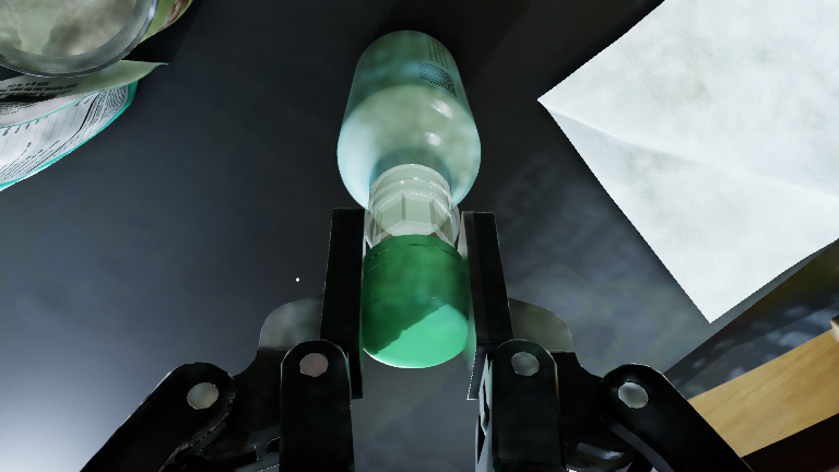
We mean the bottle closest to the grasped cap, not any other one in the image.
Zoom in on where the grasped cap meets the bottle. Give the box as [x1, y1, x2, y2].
[340, 180, 510, 350]
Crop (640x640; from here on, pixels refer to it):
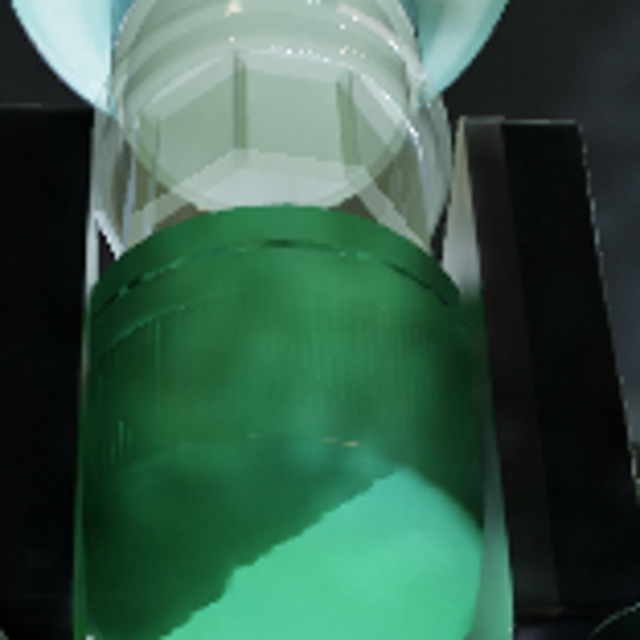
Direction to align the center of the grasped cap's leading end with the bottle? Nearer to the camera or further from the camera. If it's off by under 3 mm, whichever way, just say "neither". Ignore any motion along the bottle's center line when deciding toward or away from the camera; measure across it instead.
neither
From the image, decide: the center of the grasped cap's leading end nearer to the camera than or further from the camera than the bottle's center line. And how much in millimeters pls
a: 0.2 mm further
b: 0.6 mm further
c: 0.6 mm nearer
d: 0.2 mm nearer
b
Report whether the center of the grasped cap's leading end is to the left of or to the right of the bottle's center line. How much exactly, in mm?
left, 0.2 mm
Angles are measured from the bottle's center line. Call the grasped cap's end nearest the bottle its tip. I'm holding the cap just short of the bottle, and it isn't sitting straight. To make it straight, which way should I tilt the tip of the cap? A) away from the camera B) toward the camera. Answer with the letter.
A
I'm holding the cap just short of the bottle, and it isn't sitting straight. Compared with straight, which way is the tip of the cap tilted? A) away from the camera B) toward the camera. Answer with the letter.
B
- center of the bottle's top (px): (273, 290)
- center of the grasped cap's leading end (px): (272, 351)
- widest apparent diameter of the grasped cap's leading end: 402 px
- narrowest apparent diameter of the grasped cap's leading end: 281 px
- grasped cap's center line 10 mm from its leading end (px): (276, 473)
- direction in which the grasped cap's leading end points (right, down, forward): [-0.03, -0.68, 0.73]
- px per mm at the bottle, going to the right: 15.5
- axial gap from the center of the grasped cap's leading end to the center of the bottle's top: 6.4 mm
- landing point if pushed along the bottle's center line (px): (271, 298)
